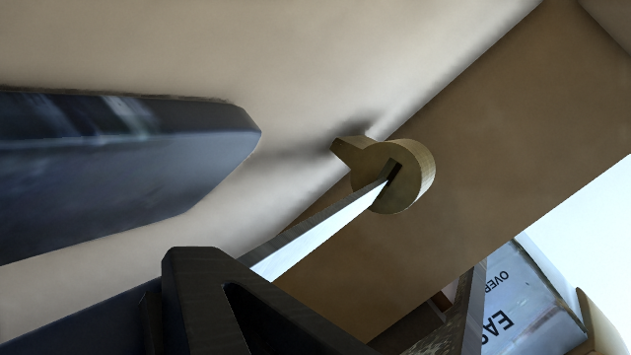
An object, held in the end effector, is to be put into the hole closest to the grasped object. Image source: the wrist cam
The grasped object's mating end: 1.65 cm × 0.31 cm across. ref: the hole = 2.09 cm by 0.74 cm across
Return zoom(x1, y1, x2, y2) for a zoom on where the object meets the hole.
zoom(330, 130, 430, 230)
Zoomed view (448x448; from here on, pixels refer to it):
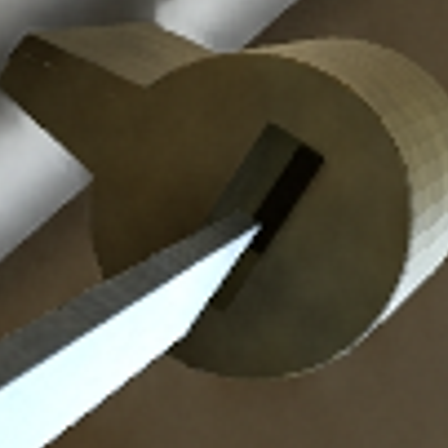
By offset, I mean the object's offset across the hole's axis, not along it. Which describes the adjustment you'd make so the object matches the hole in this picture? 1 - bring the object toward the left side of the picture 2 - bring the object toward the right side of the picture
2
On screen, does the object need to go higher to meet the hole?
Yes
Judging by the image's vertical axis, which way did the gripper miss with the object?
Down
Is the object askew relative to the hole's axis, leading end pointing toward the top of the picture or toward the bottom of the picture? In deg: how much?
up, 1 deg
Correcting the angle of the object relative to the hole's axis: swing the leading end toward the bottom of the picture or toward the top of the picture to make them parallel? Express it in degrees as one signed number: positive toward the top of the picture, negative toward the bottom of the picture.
-1
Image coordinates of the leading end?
(211, 273)
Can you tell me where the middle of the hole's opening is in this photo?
(246, 218)
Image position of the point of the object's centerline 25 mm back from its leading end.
(157, 309)
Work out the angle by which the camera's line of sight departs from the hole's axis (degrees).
13 deg
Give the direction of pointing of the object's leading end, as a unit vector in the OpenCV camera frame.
[0.33, -0.12, 0.94]
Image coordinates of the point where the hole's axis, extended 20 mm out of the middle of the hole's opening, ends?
(206, 238)
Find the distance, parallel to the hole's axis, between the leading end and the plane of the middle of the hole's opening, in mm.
Hard to tell from nearly end-on: about 0 to 20 mm. A side view would settle it.
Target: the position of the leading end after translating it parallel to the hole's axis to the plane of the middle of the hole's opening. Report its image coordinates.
(217, 269)
